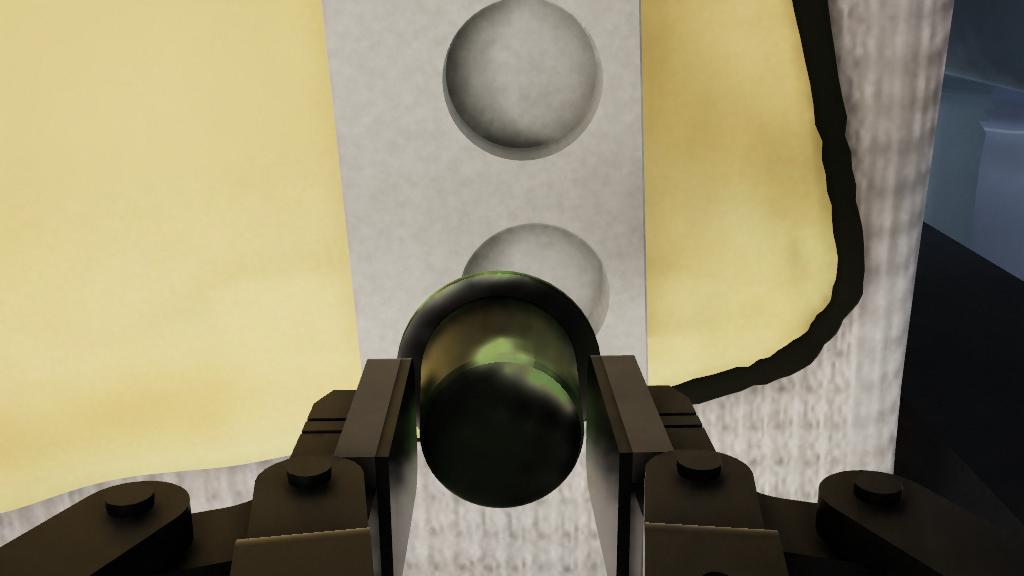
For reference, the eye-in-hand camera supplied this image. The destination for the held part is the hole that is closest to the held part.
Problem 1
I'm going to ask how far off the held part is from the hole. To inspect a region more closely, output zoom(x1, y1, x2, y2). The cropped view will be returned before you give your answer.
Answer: zoom(280, 20, 750, 490)
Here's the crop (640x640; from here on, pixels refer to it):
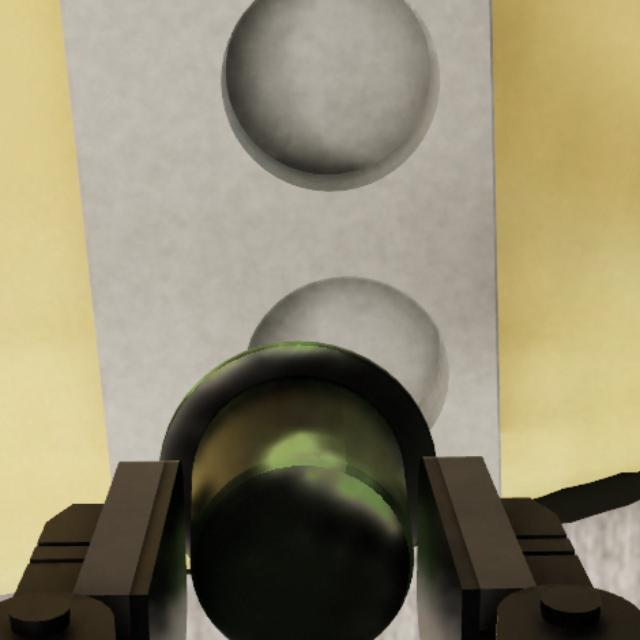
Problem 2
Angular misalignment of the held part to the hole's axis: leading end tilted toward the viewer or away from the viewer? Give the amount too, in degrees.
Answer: 1.3° away
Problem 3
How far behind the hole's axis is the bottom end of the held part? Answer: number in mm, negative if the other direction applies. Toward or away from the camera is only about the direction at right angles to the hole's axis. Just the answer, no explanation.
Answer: -12.2
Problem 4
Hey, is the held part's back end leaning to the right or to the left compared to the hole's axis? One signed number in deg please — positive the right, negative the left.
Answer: +0.9
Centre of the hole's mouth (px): [346, 376]
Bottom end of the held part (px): [298, 473]
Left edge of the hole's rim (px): [243, 383]
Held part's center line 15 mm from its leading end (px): [300, 519]
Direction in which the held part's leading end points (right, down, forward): [-0.03, -0.27, 0.96]
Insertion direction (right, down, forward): [-0.01, -0.30, 0.95]
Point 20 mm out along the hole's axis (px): [350, 414]
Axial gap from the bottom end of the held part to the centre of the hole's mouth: 75.6 mm
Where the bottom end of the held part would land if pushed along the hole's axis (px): [296, 313]
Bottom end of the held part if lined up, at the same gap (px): [367, 559]
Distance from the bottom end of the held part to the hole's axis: 14.6 mm
